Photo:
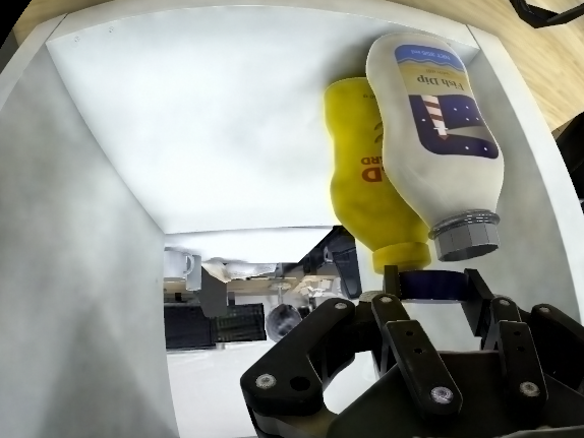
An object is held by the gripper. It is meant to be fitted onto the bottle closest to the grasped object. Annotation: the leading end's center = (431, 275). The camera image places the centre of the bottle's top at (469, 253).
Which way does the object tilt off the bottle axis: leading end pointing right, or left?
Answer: Right
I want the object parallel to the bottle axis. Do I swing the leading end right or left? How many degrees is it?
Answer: Left, 12 degrees
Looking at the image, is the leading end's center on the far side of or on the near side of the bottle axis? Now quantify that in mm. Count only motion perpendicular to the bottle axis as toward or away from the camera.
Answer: Can't tell exactly from this view: probably between 4.0 mm to the far side and 15.0 mm to the far side. A closer look or another angle would help.
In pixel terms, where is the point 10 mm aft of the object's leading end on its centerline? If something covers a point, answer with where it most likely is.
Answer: (431, 294)
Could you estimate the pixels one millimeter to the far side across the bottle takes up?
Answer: 0.4
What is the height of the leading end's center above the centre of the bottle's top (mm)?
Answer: 6.6 mm
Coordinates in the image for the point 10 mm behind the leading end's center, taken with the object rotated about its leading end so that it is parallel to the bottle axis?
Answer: (434, 293)
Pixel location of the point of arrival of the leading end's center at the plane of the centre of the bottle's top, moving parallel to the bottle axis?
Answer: (429, 264)
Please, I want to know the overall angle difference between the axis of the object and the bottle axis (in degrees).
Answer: 12 degrees
